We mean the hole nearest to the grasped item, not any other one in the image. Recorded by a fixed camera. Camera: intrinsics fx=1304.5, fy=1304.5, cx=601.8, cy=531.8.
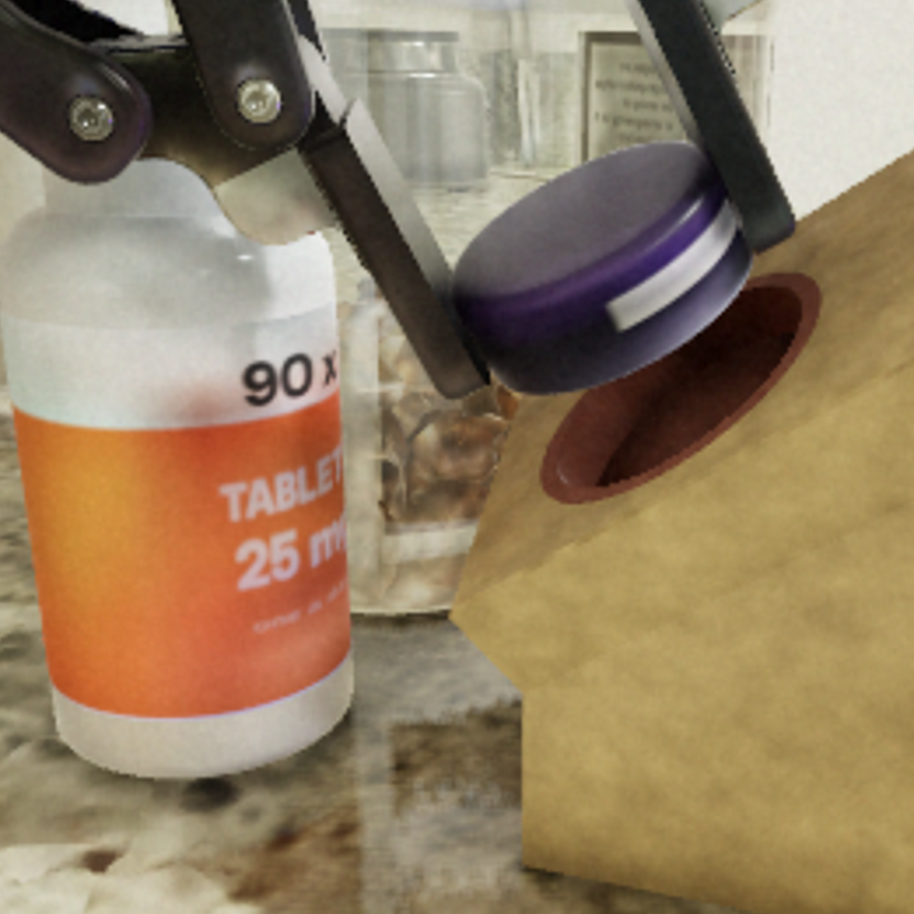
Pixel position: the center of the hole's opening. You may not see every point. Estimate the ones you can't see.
(674, 383)
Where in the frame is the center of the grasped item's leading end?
(621, 308)
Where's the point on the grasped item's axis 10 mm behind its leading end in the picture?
(589, 247)
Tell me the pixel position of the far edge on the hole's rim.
(645, 344)
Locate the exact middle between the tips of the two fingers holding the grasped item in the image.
(617, 307)
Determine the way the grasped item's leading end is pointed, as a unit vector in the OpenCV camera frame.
[0.43, 0.73, 0.53]
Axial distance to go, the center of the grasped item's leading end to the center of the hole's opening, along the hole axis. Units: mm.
12.9 mm
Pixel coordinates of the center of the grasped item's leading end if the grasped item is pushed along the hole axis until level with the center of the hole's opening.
(673, 377)
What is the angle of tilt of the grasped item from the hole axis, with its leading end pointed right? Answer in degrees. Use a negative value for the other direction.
-9.4
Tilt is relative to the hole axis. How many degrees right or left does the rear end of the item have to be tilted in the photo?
9.4° left.
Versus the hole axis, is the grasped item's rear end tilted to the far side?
No
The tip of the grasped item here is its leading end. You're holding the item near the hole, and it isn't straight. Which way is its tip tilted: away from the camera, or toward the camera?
away
